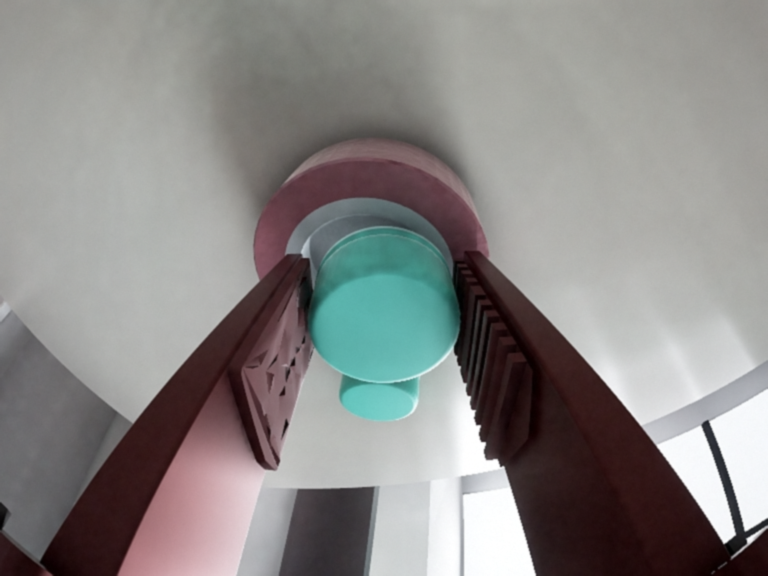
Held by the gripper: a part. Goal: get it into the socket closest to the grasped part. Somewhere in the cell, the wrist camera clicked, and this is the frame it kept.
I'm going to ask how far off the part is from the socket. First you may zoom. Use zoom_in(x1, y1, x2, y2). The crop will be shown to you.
zoom_in(230, 90, 560, 420)
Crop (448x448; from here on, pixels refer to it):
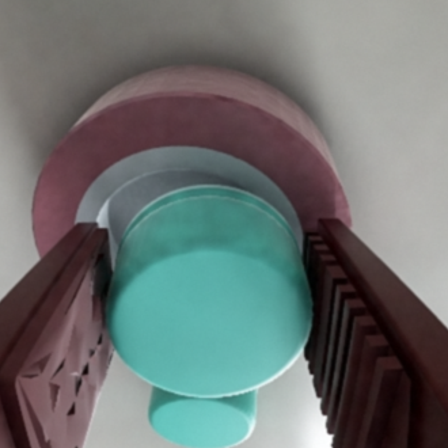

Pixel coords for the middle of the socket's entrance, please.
(186, 253)

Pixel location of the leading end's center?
(208, 269)

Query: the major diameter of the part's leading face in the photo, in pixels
182 px

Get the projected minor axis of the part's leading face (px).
153 px

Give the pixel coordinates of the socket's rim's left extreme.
(94, 239)

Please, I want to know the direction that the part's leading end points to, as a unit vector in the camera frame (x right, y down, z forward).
[-0.01, -0.55, 0.84]

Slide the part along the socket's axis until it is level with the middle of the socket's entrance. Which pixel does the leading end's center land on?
(210, 254)

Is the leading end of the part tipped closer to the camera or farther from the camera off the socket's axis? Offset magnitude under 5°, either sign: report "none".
farther

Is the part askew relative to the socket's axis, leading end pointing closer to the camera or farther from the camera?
farther

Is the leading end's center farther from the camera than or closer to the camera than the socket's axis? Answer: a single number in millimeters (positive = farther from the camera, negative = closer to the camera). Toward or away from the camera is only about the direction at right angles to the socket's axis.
-0.7

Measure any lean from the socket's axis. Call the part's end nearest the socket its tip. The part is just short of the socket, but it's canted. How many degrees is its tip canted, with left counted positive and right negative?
+4°

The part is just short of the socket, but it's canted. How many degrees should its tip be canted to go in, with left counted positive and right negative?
-4°
